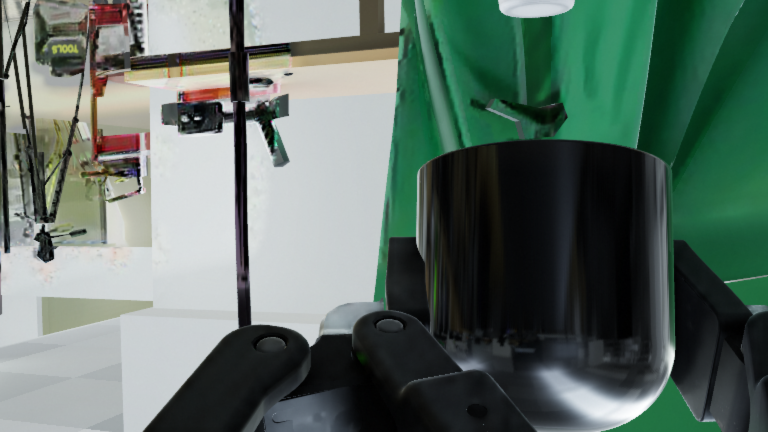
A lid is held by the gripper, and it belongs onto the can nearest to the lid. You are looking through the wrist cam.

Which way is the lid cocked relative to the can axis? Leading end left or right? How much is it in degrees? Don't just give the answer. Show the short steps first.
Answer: Leading end at [540, 178]
50 mm back along its center line: [540, 416]
If it were straight, that would be at [543, 406]
The difference has a component of 3.0 px left
At about 4.85 px/mm, that's 3.0 / 4.85 = 0.6 mm
Its back end leans asin(0.6 / 50) = 1° that way, so its leading end points right
Answer: 1° right
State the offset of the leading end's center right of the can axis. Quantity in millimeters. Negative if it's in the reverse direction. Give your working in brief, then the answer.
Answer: Leading end at [540, 178], can at [536, 10]
Gap along the axis ≈ 35.5 mm
Pushed straight on, it lands at [538, 13]
Its miss has a component of 1.9 px right
Scale that way ≈ 4.79 px/mm
Offset = 1.9 / 4.79 = 0.4 mm
Answer: 0.4
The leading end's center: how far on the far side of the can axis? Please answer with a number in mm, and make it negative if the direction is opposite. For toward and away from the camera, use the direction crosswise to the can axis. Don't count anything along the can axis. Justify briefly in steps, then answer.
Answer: Leading end at [540, 178], can at [536, 10]
Gap along the axis ≈ 35.5 mm
Pushed straight on, it lands at [538, 13]
Its miss has a component of 3.0 px away from the camera
Scale that way ≈ 1.06 px/mm
Offset = 3.0 / 1.06 = 2.8 mm
Answer: 2.8
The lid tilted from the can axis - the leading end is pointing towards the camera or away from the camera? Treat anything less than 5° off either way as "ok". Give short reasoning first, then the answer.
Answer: If it were straight, the lid would be seen about 89° from end-on
It's seen about 74° from end-on
Its back end leans 89 - 74 = 15° towards the camera, so its leading end points away from the camera
Answer: away
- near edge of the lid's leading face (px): [540, 138]
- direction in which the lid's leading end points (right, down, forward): [0.05, -0.97, 0.22]
